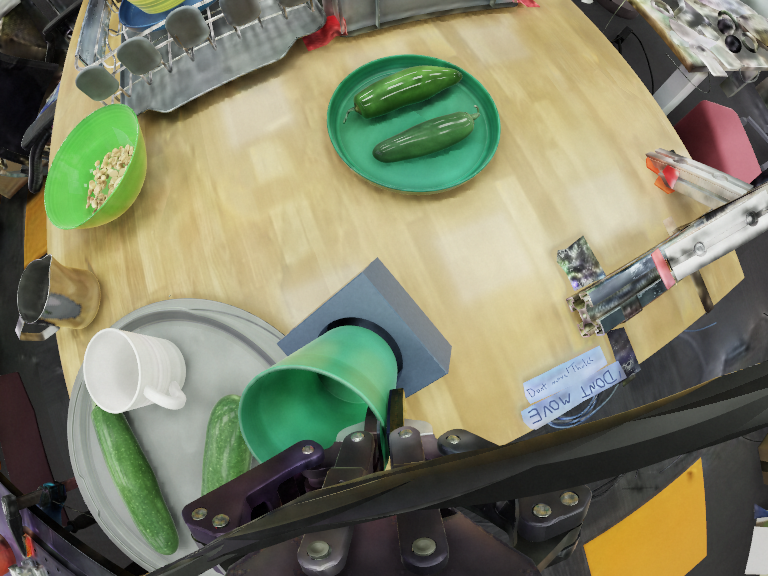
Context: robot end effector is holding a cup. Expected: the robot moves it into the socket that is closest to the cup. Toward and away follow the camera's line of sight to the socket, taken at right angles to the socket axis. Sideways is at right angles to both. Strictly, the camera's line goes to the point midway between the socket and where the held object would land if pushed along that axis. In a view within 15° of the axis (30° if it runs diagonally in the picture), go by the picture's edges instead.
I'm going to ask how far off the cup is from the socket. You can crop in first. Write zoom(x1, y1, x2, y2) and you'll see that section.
zoom(190, 310, 450, 570)
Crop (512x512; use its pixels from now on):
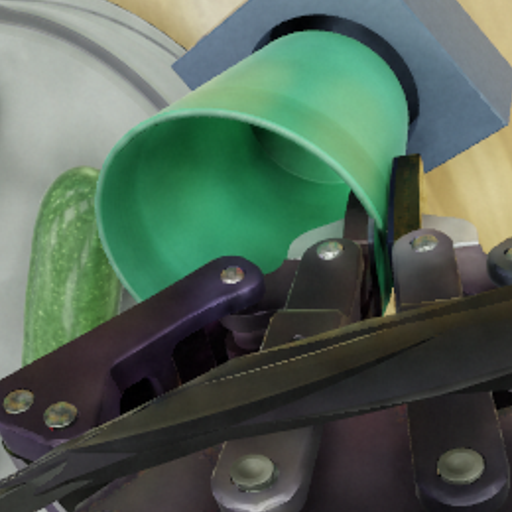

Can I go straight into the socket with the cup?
Not yet. Tilt the cup's back end 7° away from the viewer, pivoting on its leading end. Then guide it straight in.

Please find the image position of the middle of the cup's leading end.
(323, 110)

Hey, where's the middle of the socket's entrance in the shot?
(329, 97)

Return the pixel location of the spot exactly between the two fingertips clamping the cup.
(387, 194)

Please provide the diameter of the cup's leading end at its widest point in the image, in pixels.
171 px

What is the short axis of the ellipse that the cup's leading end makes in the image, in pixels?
149 px

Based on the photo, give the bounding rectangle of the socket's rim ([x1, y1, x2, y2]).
[245, 14, 418, 172]

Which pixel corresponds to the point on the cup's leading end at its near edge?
(364, 43)

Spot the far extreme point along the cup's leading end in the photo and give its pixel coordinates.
(286, 171)

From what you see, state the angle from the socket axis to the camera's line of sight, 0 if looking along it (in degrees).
34°

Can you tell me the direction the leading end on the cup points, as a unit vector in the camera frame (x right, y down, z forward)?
[0.17, -0.20, 0.96]

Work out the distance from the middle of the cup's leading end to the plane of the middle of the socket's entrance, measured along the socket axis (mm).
8 mm

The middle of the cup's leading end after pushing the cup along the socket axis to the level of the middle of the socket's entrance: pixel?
(330, 99)

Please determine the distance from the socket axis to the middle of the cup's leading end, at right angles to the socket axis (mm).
1 mm
